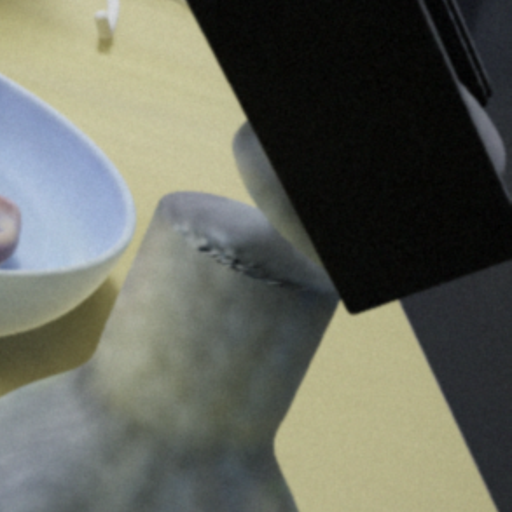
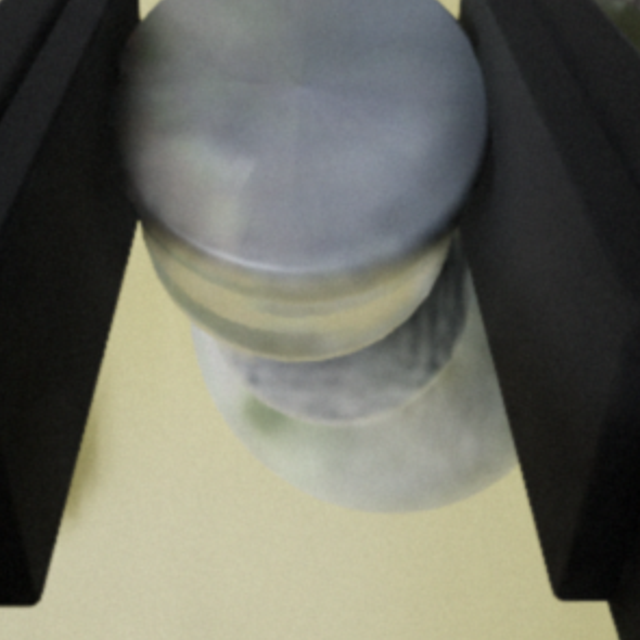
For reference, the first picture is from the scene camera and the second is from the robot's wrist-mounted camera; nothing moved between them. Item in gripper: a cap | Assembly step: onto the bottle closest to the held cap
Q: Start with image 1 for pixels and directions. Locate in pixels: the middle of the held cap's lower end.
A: [311, 210]

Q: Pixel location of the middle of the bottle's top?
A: [253, 241]

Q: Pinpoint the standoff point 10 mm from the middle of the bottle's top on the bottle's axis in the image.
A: [283, 175]

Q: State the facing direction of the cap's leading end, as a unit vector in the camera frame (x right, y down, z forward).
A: [-0.58, 0.66, 0.48]

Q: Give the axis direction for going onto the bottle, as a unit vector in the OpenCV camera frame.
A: [-0.34, 0.86, 0.38]

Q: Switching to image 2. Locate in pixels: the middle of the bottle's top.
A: [333, 277]

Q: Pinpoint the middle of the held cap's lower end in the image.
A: [298, 208]

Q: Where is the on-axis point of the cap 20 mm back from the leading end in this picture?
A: [300, 102]

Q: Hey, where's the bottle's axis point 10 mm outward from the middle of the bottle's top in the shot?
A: [318, 272]

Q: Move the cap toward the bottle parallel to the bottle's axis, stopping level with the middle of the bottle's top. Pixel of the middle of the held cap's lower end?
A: [308, 215]

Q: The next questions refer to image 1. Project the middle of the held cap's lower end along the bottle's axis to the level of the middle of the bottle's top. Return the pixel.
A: [294, 248]

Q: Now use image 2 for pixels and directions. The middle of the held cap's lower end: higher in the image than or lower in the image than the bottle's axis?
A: Higher

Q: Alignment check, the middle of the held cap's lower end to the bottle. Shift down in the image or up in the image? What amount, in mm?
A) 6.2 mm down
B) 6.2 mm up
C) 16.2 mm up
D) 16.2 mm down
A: A

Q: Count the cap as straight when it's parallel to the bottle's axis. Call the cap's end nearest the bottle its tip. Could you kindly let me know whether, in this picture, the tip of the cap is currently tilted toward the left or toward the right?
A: The tip is tilted toward the left.

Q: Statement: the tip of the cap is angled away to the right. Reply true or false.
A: false

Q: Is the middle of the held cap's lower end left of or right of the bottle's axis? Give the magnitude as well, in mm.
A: Left, 2.6 mm

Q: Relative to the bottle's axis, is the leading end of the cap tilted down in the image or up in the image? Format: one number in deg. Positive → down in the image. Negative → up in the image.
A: 16

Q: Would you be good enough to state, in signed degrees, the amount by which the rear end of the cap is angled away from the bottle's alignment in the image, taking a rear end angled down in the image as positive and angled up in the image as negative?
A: -16°

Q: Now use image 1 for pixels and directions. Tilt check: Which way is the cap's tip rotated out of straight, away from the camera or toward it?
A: The tip is rotated 6° away from the camera.

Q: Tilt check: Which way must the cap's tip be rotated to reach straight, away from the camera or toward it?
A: The tip must be rotated 6° toward the camera.
